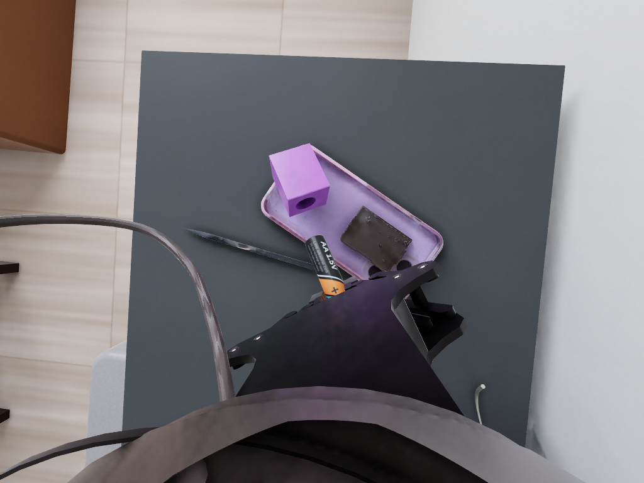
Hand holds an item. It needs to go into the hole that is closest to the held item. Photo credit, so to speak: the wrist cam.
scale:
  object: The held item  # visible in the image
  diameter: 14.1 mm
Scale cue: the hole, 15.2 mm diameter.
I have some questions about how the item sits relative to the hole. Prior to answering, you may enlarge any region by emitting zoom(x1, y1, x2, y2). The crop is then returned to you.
zoom(270, 190, 400, 320)
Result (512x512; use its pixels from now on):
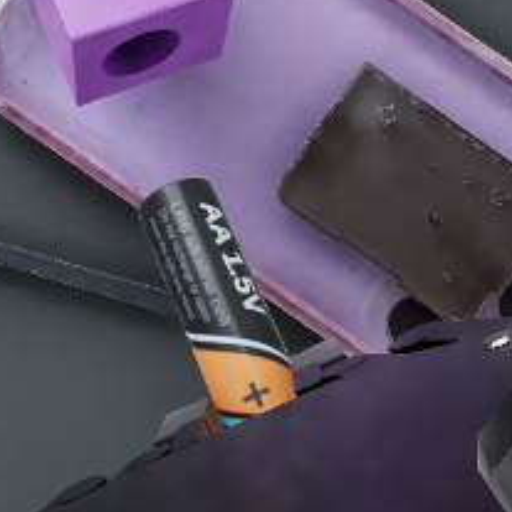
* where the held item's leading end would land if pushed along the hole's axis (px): (120, 73)
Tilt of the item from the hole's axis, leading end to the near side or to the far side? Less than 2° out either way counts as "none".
far side
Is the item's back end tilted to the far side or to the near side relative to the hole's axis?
near side
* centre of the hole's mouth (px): (141, 53)
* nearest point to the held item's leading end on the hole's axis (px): (197, 179)
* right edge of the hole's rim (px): (180, 36)
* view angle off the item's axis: 65°
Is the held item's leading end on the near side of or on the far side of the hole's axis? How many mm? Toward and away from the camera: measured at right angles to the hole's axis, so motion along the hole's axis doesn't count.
far side, 4 mm
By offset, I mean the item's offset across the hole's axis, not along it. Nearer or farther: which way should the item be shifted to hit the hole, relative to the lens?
Nearer
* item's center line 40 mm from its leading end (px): (263, 406)
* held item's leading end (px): (174, 197)
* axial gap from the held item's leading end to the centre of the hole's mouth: 25 mm
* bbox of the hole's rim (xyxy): [101, 29, 180, 76]
